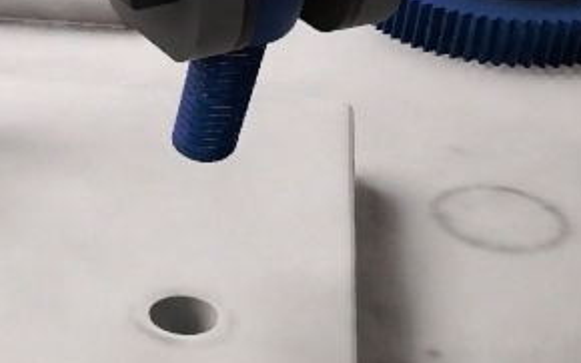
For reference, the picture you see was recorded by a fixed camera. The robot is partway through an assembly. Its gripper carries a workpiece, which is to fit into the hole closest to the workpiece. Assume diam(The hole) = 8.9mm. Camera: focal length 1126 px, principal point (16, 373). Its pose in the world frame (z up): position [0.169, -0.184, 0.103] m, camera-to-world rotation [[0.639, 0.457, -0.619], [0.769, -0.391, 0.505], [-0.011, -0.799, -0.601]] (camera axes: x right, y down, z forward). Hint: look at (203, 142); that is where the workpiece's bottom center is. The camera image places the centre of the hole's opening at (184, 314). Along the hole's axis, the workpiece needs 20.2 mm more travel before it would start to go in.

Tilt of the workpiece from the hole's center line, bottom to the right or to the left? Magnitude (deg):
Left, 7°
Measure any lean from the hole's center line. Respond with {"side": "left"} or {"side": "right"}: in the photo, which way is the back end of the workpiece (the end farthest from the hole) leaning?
{"side": "right"}
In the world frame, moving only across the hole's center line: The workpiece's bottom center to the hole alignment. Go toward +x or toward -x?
+x
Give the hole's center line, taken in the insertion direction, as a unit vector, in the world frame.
[0.00, 0.00, -1.00]
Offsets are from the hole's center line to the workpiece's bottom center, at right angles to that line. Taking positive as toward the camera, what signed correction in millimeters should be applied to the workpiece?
+8.9 mm
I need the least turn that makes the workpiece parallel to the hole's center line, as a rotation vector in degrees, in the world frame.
[-8, -17, 0]
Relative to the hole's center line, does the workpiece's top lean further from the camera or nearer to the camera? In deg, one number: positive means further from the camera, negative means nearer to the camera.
-17
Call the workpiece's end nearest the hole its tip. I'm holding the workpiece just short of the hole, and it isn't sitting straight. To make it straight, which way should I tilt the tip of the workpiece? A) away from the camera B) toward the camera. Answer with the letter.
B
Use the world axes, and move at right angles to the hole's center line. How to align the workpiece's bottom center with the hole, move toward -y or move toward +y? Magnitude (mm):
-y, 7.0 mm
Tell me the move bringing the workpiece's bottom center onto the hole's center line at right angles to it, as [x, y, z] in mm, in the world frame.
[5.5, -7.0, 0.0]
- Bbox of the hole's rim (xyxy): [149, 295, 219, 333]
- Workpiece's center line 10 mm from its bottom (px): (220, 80)
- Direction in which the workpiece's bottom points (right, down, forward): [-0.07, 0.57, 0.82]
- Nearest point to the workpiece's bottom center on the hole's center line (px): (197, 174)
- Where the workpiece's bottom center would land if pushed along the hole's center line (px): (190, 278)
